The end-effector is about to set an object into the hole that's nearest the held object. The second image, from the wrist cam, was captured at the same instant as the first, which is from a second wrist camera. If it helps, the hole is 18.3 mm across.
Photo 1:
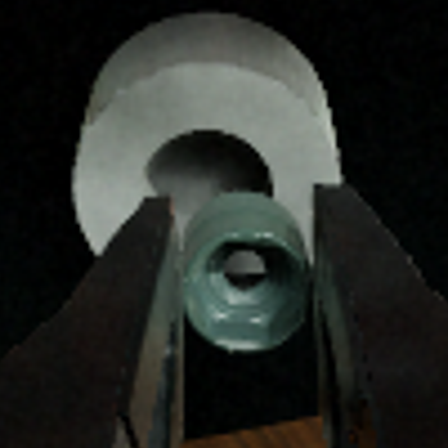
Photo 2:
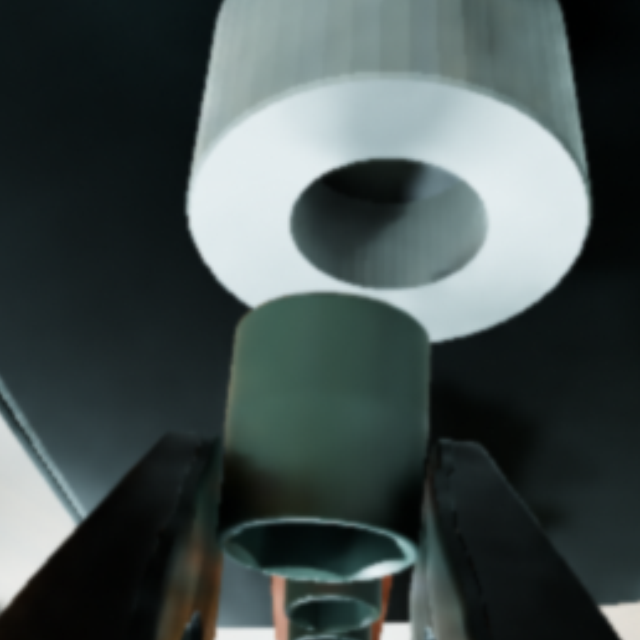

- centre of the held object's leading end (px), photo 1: (242,249)
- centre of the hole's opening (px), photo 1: (206,191)
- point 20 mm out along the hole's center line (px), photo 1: (205,252)
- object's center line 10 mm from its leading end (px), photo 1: (244,271)
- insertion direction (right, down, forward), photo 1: [-0.04, -0.20, 0.98]
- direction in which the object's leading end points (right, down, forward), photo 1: [-0.06, -0.04, 1.00]
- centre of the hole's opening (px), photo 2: (389,227)
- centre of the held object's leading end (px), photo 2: (333,335)
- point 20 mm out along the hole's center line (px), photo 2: (386,409)
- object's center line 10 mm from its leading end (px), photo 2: (325,445)
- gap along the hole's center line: 14.4 mm
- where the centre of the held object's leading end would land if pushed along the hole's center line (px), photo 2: (339,208)
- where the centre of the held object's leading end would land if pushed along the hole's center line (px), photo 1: (240,206)
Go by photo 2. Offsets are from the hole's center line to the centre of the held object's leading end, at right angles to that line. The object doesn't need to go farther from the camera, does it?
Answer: Yes, it does.
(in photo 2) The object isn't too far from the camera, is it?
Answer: No, it isn't.
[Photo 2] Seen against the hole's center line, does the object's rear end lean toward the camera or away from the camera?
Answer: away
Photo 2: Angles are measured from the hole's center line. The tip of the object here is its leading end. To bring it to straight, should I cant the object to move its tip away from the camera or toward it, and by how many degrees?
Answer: Tip away from the camera, 9.1°
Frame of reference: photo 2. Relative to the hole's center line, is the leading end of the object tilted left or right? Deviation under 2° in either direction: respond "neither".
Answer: neither
